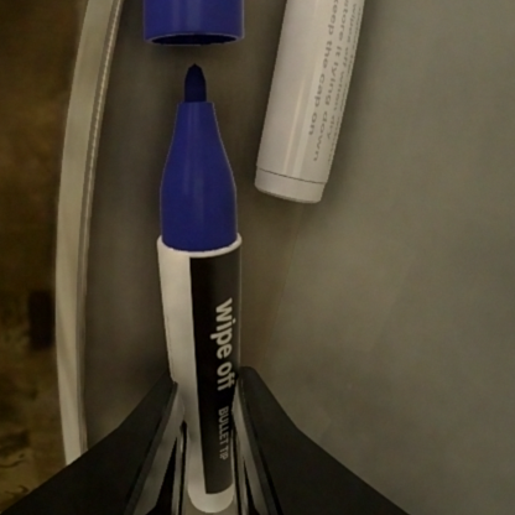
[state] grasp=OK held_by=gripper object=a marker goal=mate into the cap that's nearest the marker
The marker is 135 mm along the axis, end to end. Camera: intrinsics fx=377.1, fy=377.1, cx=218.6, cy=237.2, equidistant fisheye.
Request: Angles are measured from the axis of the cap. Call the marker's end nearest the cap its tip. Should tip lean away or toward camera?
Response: toward
